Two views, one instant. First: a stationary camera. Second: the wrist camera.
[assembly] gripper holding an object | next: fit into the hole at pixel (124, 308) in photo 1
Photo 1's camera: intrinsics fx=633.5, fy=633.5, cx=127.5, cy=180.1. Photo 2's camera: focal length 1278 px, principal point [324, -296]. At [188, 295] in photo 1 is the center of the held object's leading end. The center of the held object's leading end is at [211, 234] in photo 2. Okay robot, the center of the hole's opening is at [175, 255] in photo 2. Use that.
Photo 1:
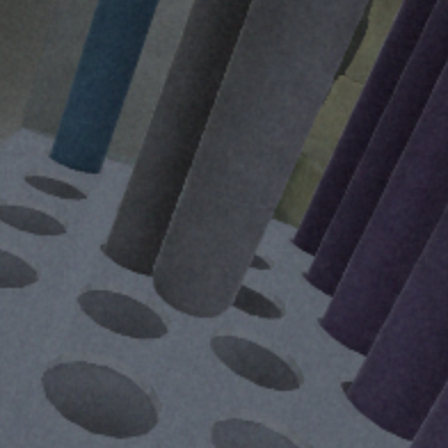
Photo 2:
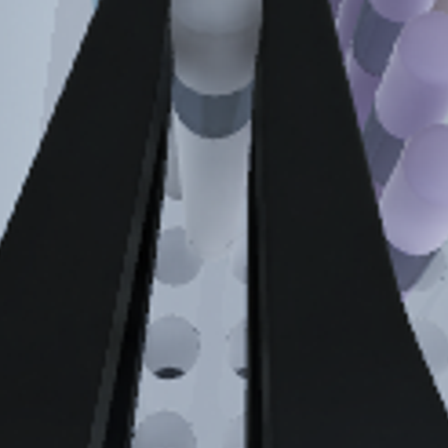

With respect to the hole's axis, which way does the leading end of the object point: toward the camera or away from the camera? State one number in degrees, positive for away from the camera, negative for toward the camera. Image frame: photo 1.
8
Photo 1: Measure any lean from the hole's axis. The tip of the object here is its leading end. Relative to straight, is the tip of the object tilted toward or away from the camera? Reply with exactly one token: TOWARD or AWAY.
AWAY
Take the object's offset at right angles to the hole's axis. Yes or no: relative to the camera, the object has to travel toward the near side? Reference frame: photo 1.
Yes
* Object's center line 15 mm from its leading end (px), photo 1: [242, 164]
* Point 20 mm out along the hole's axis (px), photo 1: [196, 118]
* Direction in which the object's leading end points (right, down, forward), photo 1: [-0.28, 0.87, 0.41]
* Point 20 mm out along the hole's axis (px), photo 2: [177, 220]
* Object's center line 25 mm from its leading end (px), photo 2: [212, 210]
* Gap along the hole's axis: 2 mm
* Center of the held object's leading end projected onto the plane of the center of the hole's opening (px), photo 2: [211, 238]
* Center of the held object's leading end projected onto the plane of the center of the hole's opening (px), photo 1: [180, 315]
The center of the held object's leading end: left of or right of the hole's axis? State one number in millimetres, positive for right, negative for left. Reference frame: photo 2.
6
